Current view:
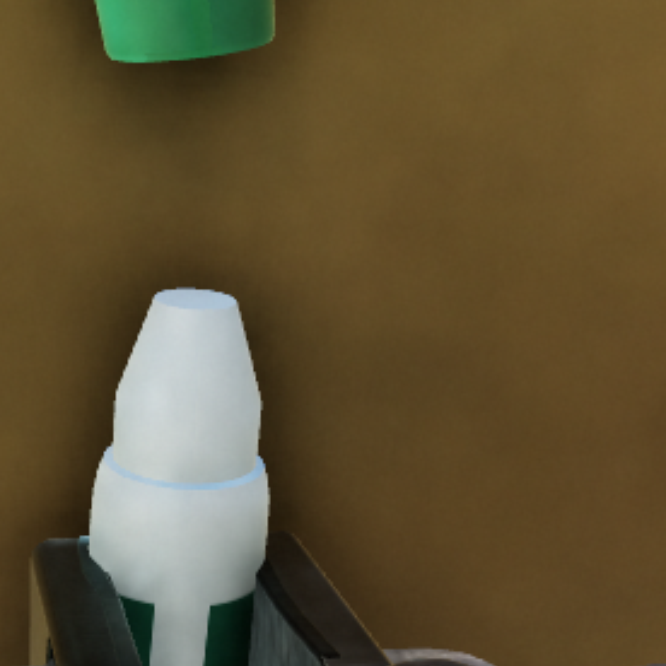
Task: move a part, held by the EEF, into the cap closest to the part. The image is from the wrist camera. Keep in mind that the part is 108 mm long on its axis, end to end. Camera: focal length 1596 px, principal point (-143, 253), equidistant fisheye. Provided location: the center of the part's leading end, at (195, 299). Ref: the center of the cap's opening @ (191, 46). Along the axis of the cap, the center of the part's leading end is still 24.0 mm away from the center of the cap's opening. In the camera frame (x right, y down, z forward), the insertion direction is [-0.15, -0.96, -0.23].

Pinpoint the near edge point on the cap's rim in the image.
(192, 57)
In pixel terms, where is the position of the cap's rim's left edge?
(114, 55)
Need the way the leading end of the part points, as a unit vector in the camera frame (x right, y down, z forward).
[0.01, -0.97, -0.23]
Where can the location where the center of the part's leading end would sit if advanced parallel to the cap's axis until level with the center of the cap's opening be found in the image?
(168, 52)
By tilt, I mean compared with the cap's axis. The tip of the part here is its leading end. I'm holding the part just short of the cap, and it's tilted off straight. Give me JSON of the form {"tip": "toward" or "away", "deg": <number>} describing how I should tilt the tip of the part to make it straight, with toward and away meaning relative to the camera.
{"tip": "toward", "deg": 2}
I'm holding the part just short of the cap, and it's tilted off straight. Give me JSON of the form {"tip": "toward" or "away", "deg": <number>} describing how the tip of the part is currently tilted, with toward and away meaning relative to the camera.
{"tip": "away", "deg": 2}
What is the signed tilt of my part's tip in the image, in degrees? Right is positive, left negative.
9°
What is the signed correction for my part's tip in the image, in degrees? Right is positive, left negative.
-9°
